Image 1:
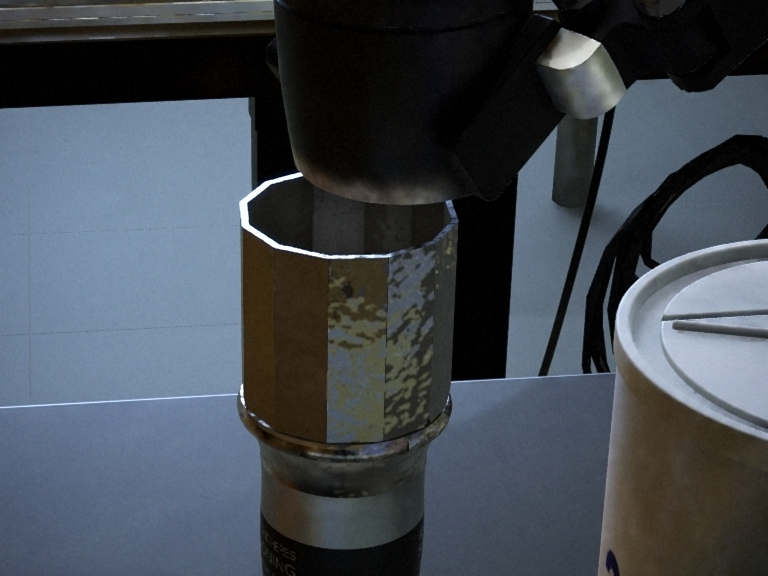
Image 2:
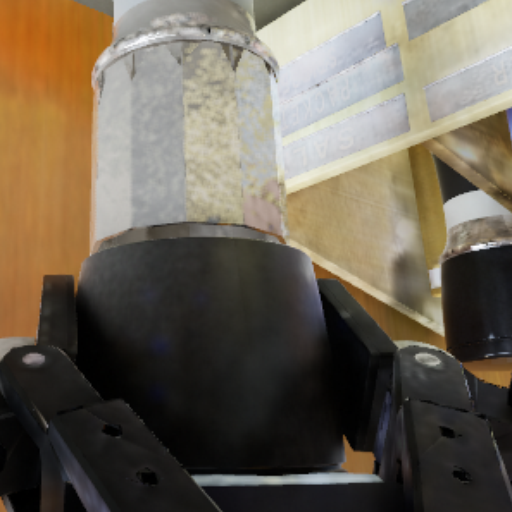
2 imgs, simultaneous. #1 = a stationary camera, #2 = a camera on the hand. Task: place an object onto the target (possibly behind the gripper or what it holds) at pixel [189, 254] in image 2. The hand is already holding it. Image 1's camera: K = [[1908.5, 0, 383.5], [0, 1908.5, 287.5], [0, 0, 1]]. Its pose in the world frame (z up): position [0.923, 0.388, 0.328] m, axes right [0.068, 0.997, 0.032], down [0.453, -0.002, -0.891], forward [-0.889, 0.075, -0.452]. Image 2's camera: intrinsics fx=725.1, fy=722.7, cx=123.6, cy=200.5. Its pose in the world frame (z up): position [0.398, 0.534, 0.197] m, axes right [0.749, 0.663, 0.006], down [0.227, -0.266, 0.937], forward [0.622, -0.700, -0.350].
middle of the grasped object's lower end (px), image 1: (403, 158)
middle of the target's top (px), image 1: (348, 210)
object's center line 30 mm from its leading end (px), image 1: (403, 37)
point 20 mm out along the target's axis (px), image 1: (351, 129)
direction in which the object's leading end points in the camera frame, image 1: [0.01, 0.87, 0.49]
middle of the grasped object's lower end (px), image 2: (194, 263)
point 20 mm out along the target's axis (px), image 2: (192, 333)
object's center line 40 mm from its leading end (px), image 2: (201, 450)
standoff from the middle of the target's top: 7.6 mm
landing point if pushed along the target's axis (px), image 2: (193, 231)
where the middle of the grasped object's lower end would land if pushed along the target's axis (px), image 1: (402, 188)
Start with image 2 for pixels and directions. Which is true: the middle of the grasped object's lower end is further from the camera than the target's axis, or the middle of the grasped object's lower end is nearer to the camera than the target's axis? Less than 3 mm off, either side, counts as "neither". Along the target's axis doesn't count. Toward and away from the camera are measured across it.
nearer
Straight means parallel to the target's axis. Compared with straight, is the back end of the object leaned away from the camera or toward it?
Away from the camera
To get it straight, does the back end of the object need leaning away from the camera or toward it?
Toward the camera
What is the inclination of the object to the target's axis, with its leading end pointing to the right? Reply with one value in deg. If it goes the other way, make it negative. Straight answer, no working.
0
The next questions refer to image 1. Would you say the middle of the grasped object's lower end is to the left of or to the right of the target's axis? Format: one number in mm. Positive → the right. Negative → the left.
12.3
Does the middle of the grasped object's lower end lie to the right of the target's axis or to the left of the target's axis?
right
